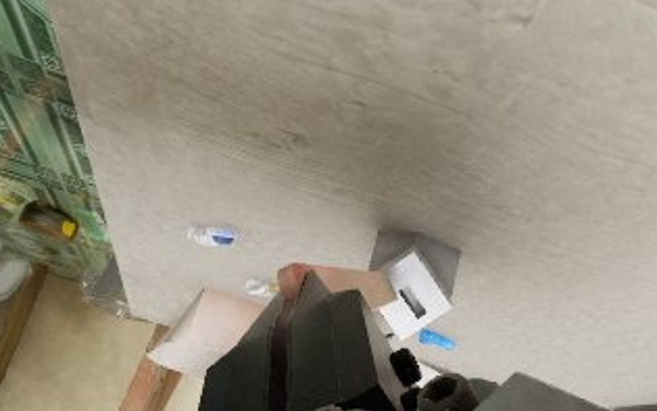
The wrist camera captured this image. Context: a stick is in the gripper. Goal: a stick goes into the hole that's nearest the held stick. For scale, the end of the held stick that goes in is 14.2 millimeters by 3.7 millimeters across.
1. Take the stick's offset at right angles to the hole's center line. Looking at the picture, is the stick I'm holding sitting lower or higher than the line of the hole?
higher
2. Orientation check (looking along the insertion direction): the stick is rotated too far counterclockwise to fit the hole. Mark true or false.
False
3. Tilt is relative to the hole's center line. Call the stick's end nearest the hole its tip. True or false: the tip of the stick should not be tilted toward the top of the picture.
False
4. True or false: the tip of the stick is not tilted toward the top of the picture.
True
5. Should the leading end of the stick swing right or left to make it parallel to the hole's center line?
Left
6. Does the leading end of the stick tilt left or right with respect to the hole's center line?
Right
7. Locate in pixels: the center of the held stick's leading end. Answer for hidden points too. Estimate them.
[389, 287]
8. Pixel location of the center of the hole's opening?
[412, 302]
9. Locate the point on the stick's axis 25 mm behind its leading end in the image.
[383, 288]
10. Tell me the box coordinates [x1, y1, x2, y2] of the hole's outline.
[397, 284, 427, 319]
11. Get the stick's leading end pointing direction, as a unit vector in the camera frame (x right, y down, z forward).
[0.13, -0.02, 0.99]
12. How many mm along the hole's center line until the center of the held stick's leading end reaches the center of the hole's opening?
Hard to tell from nearly end-on: about 0 to 16 mm. A look from the side would settle it.
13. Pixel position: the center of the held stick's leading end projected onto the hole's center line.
[412, 303]
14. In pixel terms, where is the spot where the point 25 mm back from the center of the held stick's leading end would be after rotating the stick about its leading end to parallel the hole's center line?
[386, 298]
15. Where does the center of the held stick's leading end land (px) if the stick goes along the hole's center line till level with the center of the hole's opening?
[389, 286]
